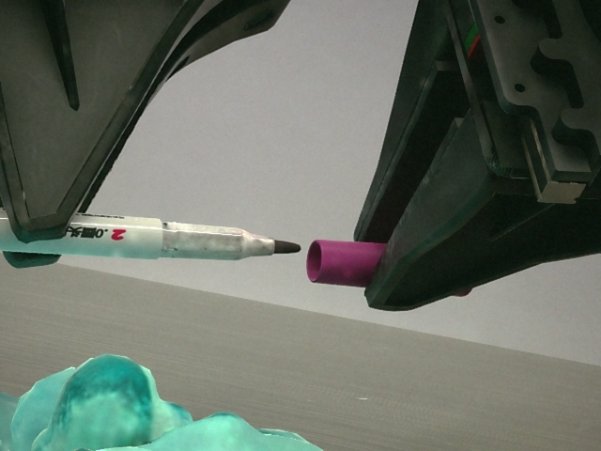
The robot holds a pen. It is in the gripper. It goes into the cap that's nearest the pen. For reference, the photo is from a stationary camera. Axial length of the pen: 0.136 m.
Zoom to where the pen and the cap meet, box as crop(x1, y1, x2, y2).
crop(160, 160, 340, 340)
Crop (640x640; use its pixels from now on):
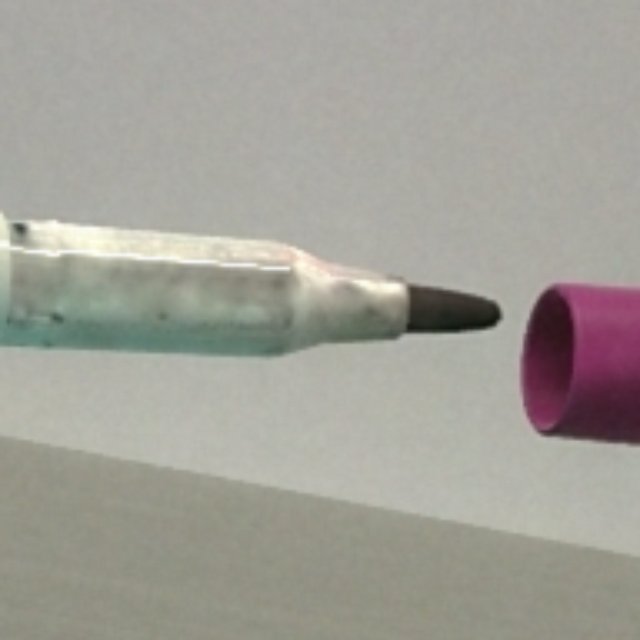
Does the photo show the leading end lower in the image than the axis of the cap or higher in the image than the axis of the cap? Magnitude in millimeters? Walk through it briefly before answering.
Leading end at [501, 314], cap at [548, 359]
Gap along the axis ≈ 3.5 mm
Pushed straight in, it lands at [547, 318]
Its miss has a component of 40.4 px up in the image
Scale that way ≈ 14.39 px/mm
Offset = 40.4 / 14.39 = 2.8 mm
Final answer: 2.8 mm higher
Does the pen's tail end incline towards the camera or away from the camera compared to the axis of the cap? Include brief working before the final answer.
If it were straight, the pen would be seen about 69° from end-on
It's seen about 72° from end-on
Its tail end leans 72 - 69 = 3° away from the camera, so its leading end points towards the camera
Final answer: away
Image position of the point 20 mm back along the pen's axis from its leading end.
[225, 297]
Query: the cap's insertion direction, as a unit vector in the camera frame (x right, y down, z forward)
[0.93, 0.08, 0.36]
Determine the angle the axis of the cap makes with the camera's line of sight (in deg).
68
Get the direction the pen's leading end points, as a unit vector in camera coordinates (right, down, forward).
[0.95, 0.06, 0.31]
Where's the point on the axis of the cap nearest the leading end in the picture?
[501, 355]
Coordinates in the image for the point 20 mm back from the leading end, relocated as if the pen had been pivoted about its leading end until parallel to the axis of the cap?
[230, 292]
